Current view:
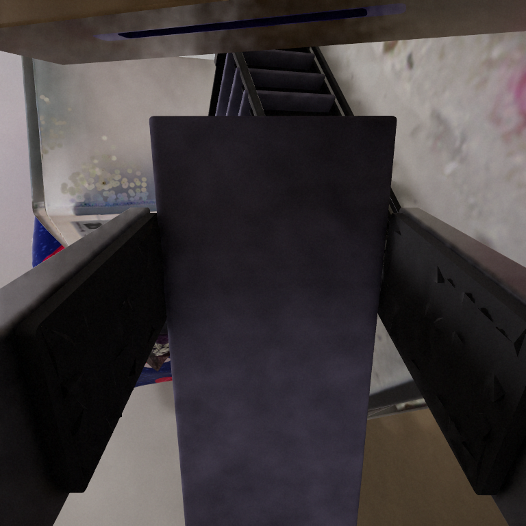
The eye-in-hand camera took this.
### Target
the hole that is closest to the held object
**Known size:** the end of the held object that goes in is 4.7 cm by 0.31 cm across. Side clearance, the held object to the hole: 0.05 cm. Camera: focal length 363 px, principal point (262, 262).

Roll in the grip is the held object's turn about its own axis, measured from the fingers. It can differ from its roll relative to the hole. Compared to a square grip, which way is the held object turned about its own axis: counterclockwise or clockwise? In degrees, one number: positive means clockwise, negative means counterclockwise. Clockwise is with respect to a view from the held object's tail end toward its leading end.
1
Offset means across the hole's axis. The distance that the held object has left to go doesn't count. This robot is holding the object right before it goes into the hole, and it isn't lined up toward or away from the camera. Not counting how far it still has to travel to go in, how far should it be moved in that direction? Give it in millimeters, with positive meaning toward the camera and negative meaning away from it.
-2.4 mm
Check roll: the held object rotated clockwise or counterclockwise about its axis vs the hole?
clockwise
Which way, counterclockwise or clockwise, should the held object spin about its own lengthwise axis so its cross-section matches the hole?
counterclockwise
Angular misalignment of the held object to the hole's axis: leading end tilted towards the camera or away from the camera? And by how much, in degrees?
away, 1 degree
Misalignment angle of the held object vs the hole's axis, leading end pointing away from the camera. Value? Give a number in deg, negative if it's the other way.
1
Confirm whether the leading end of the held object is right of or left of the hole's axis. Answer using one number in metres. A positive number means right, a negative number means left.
0.0079
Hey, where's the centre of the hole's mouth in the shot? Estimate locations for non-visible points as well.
(230, 25)
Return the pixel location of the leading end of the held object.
(273, 116)
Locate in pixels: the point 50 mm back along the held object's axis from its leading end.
(271, 348)
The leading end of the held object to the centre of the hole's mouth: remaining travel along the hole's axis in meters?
0.0154 m
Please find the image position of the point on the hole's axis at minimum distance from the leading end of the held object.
(232, 116)
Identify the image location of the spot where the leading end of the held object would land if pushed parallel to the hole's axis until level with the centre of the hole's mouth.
(274, 22)
